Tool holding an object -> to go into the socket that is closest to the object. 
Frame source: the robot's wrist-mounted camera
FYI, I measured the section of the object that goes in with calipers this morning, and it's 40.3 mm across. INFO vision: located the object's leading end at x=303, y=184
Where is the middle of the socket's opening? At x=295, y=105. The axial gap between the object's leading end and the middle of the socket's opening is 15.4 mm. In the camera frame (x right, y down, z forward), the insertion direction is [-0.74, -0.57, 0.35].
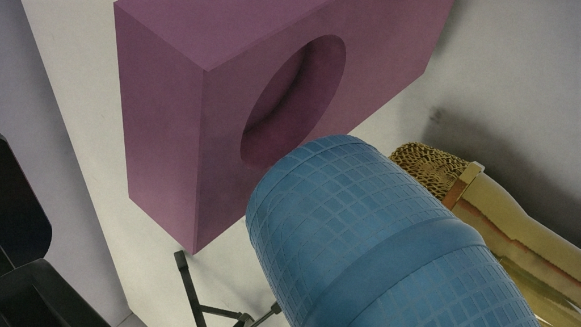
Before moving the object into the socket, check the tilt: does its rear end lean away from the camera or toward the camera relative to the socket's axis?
Toward
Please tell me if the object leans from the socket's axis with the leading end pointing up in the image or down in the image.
Up
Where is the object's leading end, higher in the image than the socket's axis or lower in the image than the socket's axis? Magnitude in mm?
14.9 mm lower
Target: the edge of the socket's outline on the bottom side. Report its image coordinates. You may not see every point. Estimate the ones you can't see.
x=248, y=168
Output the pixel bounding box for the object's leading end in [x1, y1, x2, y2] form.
[242, 130, 360, 232]
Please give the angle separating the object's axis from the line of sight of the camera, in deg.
59
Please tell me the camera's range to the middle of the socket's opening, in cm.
15.5 cm
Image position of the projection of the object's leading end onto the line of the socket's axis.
x=341, y=137
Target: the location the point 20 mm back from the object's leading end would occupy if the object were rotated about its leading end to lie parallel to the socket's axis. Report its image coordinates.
x=367, y=233
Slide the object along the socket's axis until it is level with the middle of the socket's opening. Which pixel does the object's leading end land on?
x=259, y=149
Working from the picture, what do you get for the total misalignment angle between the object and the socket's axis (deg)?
19
